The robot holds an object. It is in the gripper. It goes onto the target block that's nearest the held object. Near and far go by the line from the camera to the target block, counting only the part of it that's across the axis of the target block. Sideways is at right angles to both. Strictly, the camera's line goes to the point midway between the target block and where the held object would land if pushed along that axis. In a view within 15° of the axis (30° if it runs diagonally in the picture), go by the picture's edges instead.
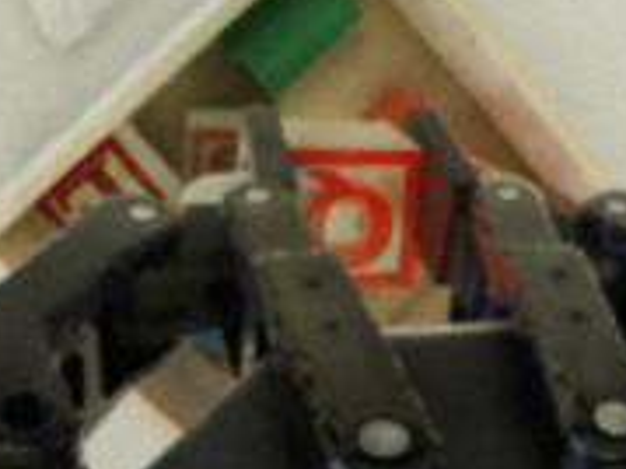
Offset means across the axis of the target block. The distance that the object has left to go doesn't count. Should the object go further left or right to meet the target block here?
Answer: left

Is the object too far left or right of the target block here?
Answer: right

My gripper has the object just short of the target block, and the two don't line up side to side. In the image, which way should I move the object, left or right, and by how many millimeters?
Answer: Left, 18.3 mm
